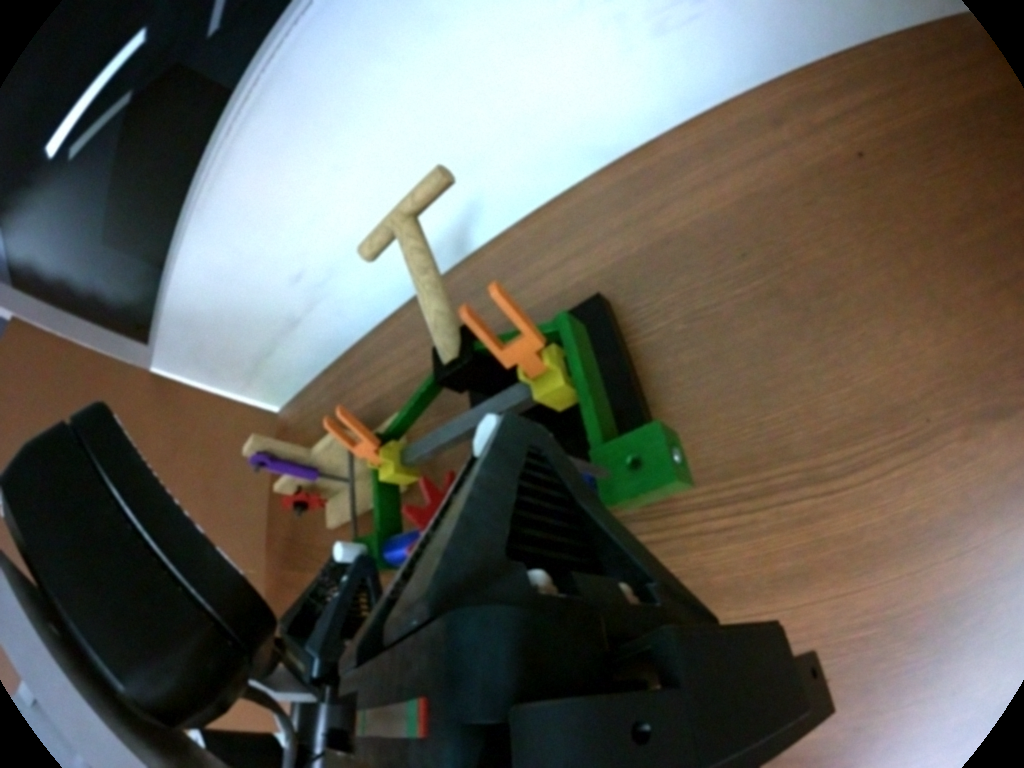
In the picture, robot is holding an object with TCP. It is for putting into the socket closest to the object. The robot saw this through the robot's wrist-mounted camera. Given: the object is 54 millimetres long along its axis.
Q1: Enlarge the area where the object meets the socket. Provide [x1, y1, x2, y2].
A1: [550, 400, 670, 520]
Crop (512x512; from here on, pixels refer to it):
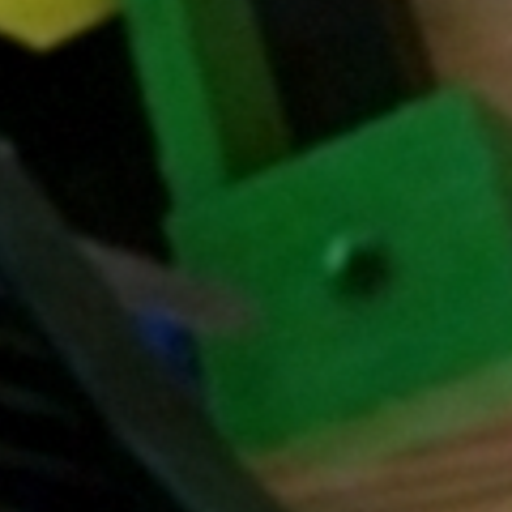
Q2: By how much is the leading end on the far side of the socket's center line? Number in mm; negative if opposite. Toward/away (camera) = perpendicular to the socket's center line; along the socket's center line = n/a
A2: -2
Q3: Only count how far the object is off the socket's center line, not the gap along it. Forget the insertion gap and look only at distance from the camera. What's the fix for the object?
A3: Move it away from the camera.
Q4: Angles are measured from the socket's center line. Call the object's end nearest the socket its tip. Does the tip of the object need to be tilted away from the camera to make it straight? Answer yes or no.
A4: yes
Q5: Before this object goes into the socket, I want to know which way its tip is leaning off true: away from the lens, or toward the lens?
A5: Toward the lens
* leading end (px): (256, 320)
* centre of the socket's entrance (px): (360, 269)
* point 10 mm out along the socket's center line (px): (319, 255)
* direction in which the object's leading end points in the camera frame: [0.84, 0.34, 0.42]
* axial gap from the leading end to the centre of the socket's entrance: 22 mm
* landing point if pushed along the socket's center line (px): (354, 345)
